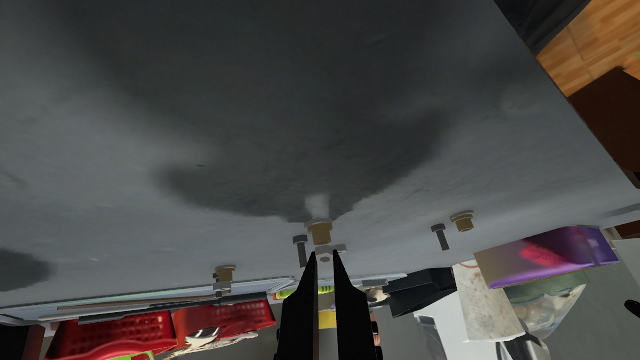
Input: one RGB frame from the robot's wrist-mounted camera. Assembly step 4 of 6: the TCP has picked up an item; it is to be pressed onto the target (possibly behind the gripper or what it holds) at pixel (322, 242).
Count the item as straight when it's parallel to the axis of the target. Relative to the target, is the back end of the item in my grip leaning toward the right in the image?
No
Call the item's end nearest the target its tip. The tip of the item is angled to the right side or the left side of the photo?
It is angled to the right side.
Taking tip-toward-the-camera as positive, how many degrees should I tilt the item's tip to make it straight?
21 degrees
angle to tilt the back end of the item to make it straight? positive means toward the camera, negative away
-21°
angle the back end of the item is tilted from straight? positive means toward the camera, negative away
+21°
